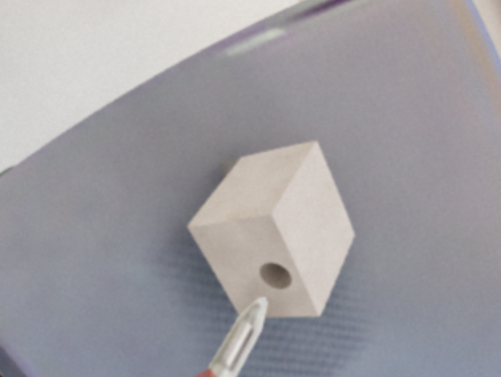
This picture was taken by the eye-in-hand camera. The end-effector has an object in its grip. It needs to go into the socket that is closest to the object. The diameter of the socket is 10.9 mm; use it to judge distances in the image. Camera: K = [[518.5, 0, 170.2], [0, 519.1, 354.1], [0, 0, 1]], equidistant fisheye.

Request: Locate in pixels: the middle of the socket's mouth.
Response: [275, 276]

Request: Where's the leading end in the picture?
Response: [264, 298]

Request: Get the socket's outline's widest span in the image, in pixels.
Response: 34 px

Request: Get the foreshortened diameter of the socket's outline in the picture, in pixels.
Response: 23 px

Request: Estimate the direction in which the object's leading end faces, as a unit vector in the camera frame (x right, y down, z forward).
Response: [0.46, -0.67, 0.58]

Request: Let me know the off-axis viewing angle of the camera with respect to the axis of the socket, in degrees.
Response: 48 degrees

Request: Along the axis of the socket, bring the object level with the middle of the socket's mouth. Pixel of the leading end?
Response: [270, 286]

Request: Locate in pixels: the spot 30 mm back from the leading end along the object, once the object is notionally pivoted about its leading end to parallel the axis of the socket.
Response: [225, 368]

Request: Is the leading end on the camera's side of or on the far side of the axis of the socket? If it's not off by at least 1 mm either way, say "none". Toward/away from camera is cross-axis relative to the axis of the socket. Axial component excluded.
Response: Far side

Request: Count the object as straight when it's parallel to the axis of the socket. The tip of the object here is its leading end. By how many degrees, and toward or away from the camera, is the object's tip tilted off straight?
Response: 6 degrees, away from the camera.

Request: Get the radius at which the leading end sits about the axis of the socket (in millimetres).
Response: 6 mm
